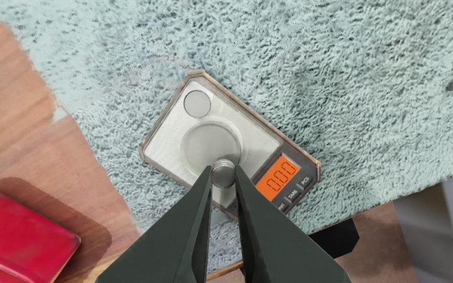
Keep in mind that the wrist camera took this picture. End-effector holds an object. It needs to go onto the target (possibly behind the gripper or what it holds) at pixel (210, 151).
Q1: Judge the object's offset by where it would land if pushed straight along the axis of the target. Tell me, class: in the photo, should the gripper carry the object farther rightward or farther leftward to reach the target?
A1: It should carry it farther leftward.
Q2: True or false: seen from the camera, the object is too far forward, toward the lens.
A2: False
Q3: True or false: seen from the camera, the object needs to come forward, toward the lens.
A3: True
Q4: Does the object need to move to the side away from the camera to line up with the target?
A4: No
